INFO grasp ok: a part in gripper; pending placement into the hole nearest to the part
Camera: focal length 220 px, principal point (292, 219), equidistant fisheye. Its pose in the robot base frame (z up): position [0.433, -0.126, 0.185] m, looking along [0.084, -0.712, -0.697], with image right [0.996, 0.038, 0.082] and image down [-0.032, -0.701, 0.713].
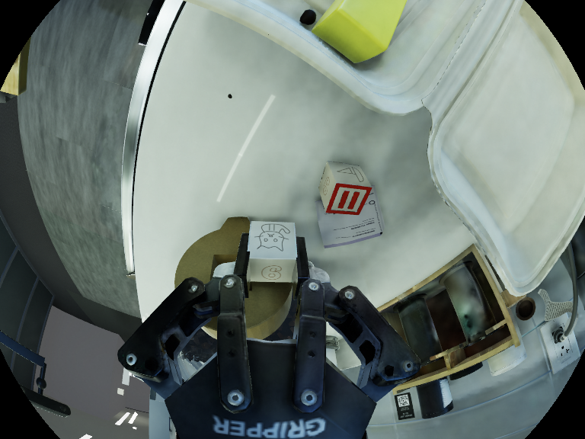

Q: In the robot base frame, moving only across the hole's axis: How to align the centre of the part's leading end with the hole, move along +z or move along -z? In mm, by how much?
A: -z, 1.8 mm
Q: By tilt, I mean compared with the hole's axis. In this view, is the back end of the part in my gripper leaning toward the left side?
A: No
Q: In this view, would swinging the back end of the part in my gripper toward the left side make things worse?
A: No
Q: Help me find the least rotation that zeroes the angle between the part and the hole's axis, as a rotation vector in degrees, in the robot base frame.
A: [-1, 0, 4]
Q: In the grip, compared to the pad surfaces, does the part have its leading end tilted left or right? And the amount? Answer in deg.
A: right, 1 degree
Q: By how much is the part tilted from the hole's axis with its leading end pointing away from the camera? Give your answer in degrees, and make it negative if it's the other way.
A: 2
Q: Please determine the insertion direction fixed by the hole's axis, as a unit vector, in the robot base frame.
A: [0.00, -1.00, 0.00]
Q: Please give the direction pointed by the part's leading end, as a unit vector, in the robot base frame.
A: [-0.06, -1.00, -0.02]
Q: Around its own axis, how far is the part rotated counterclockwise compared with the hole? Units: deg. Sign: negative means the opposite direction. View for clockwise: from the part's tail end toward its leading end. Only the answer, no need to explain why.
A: -2
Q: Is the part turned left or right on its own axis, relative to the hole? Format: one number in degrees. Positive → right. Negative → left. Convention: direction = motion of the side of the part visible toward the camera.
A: -2
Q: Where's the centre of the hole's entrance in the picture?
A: (231, 271)
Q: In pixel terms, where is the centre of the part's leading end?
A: (271, 264)
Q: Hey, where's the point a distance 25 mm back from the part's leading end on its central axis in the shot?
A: (272, 243)
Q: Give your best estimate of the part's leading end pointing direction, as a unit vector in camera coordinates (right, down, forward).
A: [-0.10, 0.69, 0.72]
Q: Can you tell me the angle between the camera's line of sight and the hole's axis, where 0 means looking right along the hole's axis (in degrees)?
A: 33 degrees
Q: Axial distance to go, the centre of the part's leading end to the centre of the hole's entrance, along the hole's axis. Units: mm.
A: 12.4 mm
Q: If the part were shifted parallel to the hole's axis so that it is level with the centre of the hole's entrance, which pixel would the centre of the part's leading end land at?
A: (271, 272)
